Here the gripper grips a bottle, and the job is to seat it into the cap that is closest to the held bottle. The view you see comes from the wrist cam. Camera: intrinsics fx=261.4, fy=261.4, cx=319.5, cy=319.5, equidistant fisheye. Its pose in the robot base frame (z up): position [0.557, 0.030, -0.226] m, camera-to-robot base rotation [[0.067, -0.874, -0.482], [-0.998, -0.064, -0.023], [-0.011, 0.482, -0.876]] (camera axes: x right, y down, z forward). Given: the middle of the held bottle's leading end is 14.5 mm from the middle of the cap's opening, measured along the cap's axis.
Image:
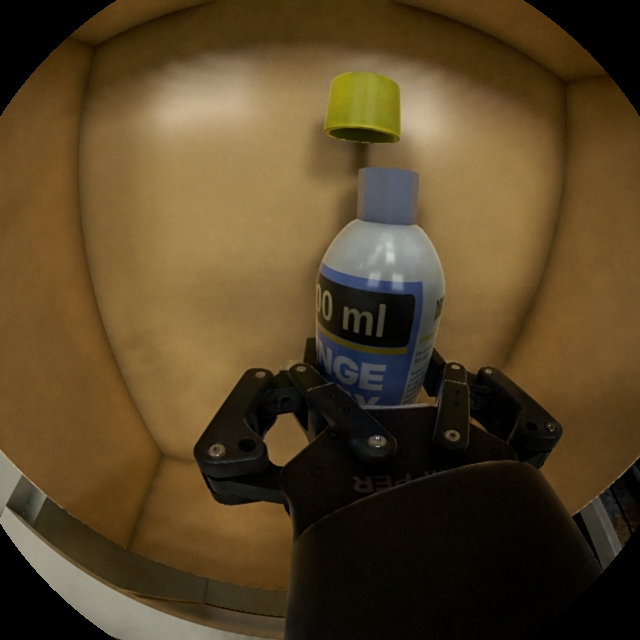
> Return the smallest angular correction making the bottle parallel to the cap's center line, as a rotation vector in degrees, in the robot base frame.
[0, -2, -3]
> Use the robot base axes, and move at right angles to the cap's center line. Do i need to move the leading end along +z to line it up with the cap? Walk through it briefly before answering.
Move right ≈ -13.5 mm, along [0.00, -0.98, 0.18]
Move farther from the camera ≈ -5.7 mm, along [0.00, -0.18, -0.98]
z: -13.5 × 0.18 + -5.7 × -0.98 = 3.2 mm
Answer: yes
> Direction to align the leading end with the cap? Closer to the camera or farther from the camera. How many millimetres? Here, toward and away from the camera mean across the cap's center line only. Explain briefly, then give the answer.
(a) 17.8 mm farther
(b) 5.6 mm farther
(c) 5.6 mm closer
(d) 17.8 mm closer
Leading end at [388, 171], cap at [361, 136]
Gap along the axis ≈ 14.5 mm
Pushed straight in, it lands at [391, 141]
Its miss has a component of 2.4 px farther from the camera
Scale that way ≈ 0.43 px/mm
Offset = 2.4 / 0.43 = 5.6 mm
Answer: c
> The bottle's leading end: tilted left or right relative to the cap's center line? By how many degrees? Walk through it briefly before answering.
Leading end at [388, 171]
50 mm back along its center line: [382, 272]
If it were straight, that would be at [376, 271]
The difference has a component of 6.1 px right
At about 1.98 px/mm, that's 6.1 / 1.98 = 3.1 mm
Its tail end leans asin(3.1 / 50) = 4° that way, so its leading end points left
Answer: 4 deg left
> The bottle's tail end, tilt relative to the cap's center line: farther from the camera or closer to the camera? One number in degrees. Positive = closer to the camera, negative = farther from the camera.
1
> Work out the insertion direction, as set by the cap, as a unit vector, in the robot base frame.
[1.00, 0.00, 0.00]
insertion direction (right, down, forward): [0.07, -0.87, -0.48]
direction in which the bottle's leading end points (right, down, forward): [0.01, -0.89, -0.46]
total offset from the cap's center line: 14.6 mm
